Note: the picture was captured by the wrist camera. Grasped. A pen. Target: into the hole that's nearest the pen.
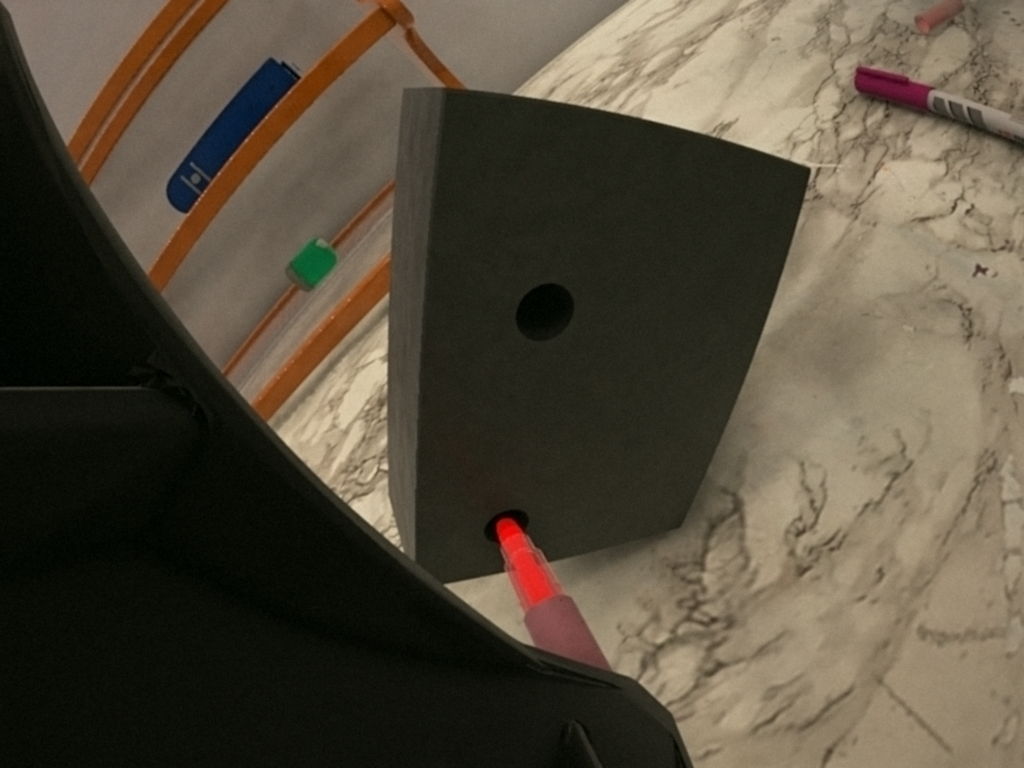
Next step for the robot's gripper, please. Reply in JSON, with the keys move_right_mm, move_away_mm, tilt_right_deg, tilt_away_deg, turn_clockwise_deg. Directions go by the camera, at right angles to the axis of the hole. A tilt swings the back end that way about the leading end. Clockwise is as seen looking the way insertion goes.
{"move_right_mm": 0.0, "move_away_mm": 6.3, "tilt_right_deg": 0, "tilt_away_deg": 0, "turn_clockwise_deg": 0}
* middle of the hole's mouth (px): (506, 526)
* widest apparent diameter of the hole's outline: 48 px
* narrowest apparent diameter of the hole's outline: 29 px
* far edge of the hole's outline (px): (512, 539)
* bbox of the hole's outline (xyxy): [483, 509, 528, 542]
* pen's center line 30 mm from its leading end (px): (556, 626)
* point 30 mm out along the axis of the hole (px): (557, 627)
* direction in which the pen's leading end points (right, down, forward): [-0.35, -0.52, 0.78]
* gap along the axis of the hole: 2.8 mm
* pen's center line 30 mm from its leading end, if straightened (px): (557, 626)
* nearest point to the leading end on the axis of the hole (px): (510, 534)
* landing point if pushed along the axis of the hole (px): (499, 511)
